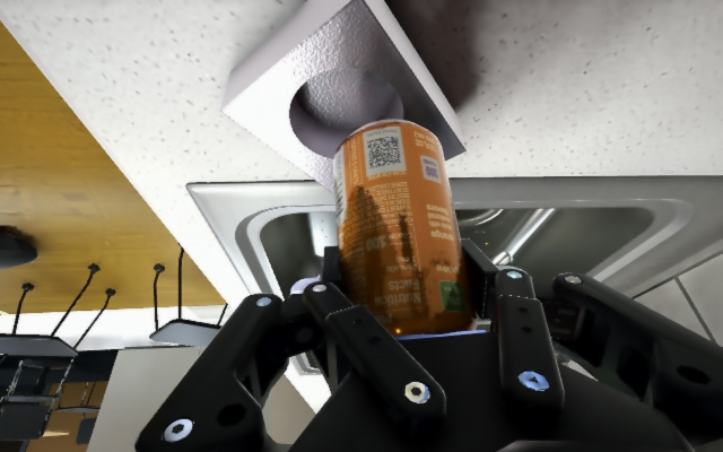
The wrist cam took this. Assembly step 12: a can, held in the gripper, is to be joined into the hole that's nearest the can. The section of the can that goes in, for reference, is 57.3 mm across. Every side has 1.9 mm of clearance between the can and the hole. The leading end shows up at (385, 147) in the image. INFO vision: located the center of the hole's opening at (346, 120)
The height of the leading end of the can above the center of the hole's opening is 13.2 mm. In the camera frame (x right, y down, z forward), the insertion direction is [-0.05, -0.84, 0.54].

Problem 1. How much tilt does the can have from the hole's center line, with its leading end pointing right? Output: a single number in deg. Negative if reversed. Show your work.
Leading end at (385, 147)
50 mm back along its center line: (396, 233)
If it were straight, that would be at (395, 225)
The difference has a component of 1.6 px right
At about 2.14 px/mm, that's 1.6 / 2.14 = 0.7 mm
Its rear end leans asin(0.7 / 50) = 1° that way, so its leading end points left
Answer: -1
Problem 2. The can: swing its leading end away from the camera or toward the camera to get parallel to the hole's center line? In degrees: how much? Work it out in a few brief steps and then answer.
Leading end at (385, 147)
50 mm back along its center line: (396, 233)
If it were straight, that would be at (395, 225)
The difference has a component of 9.2 px away from the camera
At about 1.12 px/mm, that's 9.2 / 1.12 = 8.2 mm
Its rear end leans asin(8.2 / 50) = 9° that way, so its leading end points toward the camera
Answer: away, 9°
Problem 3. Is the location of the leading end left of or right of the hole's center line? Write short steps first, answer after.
Leading end at (385, 147), hole at (346, 120)
Gap along the axis ≈ 13.2 mm
Pushed straight in, it lands at (383, 130)
Its miss has a component of 36.0 px right
Scale that way ≈ 1.83 px/mm
Offset = 36.0 / 1.83 = 19.7 mm
Answer: right
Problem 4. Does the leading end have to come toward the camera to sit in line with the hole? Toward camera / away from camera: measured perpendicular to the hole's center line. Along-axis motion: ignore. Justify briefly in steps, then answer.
Leading end at (385, 147), hole at (346, 120)
Gap along the axis ≈ 13.2 mm
Pushed straight in, it lands at (383, 130)
Its miss has a component of 13.4 px away from the camera
Scale that way ≈ 1.43 px/mm
Offset = 13.4 / 1.43 = 9.4 mm
Answer: yes
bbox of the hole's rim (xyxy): [289, 68, 403, 160]
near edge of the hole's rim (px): (339, 68)
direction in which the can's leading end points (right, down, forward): [-0.07, -0.91, 0.40]
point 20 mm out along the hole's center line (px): (347, 147)
